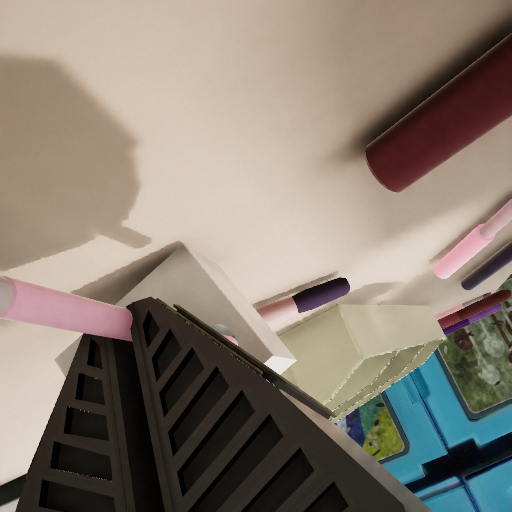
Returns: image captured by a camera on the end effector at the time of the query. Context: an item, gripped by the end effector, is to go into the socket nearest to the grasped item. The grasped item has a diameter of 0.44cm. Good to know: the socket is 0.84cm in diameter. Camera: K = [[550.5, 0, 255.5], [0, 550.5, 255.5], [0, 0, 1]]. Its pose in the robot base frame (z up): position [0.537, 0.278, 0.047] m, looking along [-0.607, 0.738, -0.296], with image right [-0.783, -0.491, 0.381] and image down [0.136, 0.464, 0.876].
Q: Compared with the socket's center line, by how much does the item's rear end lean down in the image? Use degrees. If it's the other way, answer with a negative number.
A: -1
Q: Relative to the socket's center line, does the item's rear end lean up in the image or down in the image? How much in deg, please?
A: up, 1 degree
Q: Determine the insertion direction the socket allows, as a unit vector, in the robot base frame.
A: [-0.74, 0.67, 0.00]
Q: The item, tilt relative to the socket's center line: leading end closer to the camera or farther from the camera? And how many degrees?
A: closer, 6 degrees
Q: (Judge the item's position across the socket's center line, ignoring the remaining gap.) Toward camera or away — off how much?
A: 4.8 mm toward the camera.
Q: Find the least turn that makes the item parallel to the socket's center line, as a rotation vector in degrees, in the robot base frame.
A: [-3, -3, -5]
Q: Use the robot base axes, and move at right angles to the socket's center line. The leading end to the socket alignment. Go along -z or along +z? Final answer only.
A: -z
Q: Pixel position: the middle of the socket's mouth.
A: [217, 343]
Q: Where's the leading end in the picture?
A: [229, 347]
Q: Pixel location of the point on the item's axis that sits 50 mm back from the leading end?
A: [74, 313]
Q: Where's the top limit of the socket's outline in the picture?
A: [221, 324]
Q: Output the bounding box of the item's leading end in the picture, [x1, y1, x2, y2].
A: [219, 336, 239, 358]
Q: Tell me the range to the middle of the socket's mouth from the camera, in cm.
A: 12.3 cm
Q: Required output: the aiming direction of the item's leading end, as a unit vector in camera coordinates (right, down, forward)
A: [0.34, 0.24, 0.91]
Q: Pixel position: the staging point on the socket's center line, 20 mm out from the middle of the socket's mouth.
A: [183, 336]
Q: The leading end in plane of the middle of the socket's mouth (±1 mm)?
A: no
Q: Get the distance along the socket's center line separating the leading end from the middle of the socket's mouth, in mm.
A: 5.9 mm
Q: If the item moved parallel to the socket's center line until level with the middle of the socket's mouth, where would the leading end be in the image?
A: [237, 348]
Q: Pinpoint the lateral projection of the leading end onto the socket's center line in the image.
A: [208, 341]
